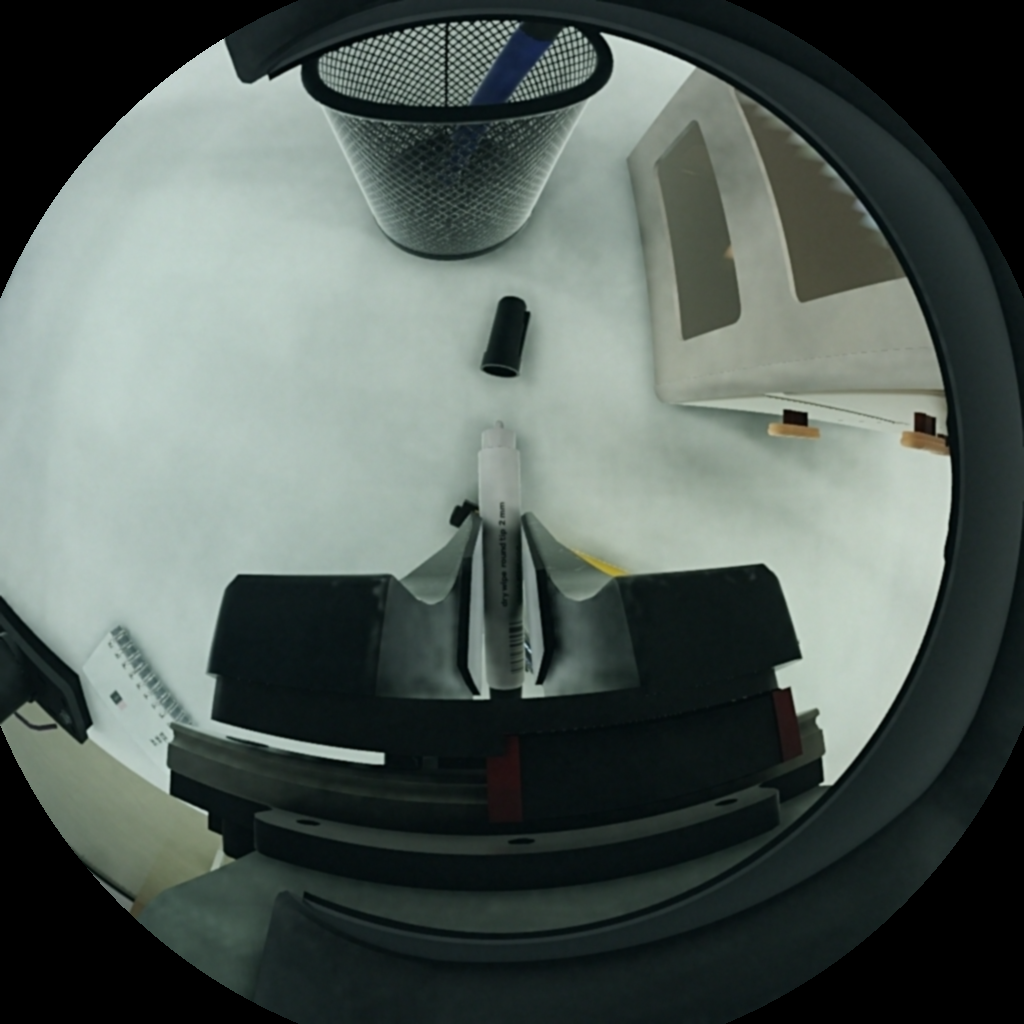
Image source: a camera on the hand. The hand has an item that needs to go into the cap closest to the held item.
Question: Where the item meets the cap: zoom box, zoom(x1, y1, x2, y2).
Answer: zoom(420, 290, 650, 520)
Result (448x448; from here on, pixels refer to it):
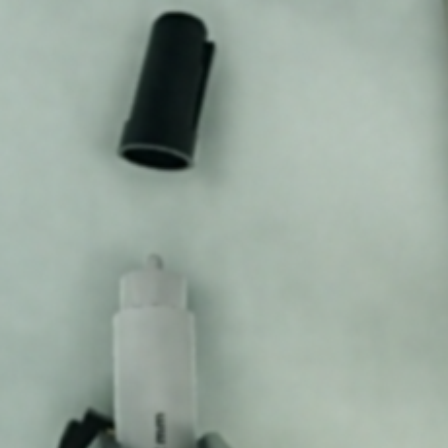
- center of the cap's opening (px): (155, 158)
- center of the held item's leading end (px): (153, 254)
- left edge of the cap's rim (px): (121, 153)
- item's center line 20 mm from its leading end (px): (156, 350)
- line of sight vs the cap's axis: 73°
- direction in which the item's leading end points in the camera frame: [-0.03, -0.99, 0.11]
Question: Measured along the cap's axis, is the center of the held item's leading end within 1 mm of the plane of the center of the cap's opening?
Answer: no
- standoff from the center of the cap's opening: 21 mm
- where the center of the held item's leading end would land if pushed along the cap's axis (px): (170, 159)
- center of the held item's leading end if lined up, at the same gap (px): (138, 253)
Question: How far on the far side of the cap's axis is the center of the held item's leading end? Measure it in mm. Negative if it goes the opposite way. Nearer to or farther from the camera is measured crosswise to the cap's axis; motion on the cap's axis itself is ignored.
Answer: -2
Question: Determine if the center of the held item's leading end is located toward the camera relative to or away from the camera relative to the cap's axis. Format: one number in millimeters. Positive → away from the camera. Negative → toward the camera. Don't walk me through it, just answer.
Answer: -2
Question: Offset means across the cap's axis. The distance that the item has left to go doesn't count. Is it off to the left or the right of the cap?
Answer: right
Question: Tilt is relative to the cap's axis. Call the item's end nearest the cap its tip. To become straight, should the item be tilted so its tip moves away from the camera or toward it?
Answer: It should be tilted so its tip moves toward the camera.
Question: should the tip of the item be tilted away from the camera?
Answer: no
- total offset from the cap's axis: 4 mm
